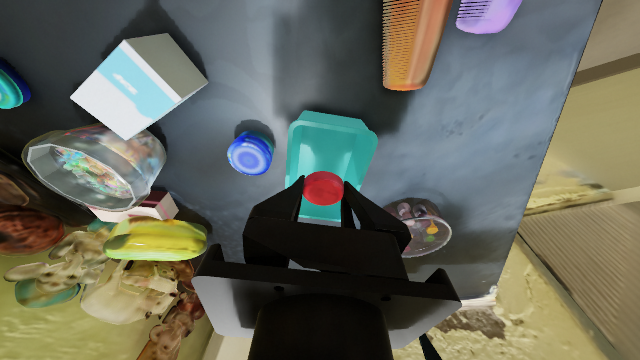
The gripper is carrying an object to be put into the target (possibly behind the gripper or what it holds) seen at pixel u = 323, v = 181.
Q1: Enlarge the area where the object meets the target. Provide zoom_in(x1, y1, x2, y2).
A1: zoom_in(250, 90, 430, 270)
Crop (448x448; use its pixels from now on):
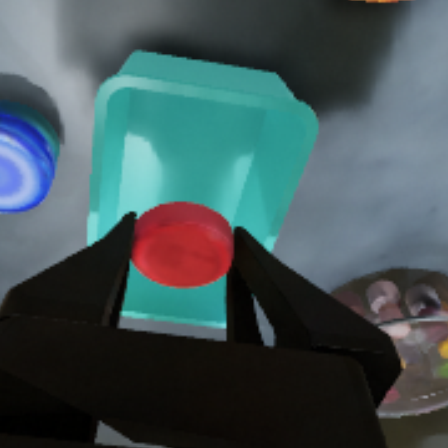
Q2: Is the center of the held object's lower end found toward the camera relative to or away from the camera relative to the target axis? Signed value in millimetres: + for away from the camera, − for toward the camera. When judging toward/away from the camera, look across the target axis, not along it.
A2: -0.6
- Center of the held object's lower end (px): (182, 236)
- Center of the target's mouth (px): (183, 227)
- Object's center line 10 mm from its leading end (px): (181, 259)
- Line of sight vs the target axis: 41 degrees
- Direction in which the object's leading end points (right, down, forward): [0.06, -0.73, 0.68]
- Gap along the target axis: 5.5 mm
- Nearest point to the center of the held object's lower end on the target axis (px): (183, 238)
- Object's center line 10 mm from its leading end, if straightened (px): (182, 256)
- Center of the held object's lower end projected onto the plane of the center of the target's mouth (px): (182, 226)
